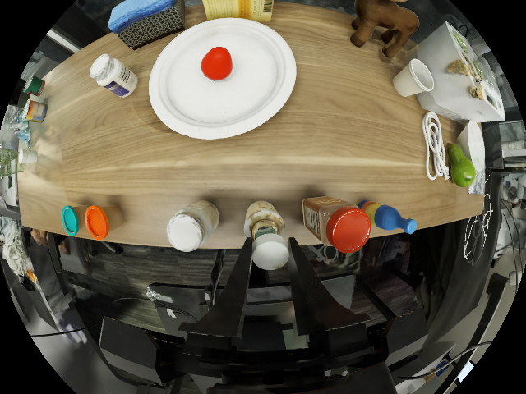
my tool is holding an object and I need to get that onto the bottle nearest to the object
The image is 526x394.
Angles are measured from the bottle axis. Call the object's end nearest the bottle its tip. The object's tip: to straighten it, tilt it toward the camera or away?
Away, by 13°.
